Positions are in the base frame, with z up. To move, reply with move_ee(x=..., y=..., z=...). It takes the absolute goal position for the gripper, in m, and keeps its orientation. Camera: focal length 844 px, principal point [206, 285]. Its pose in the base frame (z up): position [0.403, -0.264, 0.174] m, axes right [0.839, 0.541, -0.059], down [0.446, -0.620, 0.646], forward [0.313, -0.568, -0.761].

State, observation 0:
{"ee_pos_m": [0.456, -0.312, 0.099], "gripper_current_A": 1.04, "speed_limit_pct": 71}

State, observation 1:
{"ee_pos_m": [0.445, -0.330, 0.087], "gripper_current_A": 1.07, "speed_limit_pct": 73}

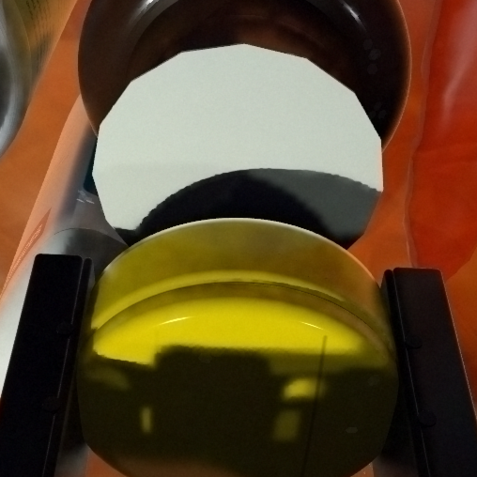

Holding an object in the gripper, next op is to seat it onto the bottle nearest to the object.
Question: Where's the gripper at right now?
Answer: [0.445, -0.330, 0.087]

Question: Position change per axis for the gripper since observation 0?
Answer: [-0.011, -0.018, -0.012]

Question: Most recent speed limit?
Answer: 73%
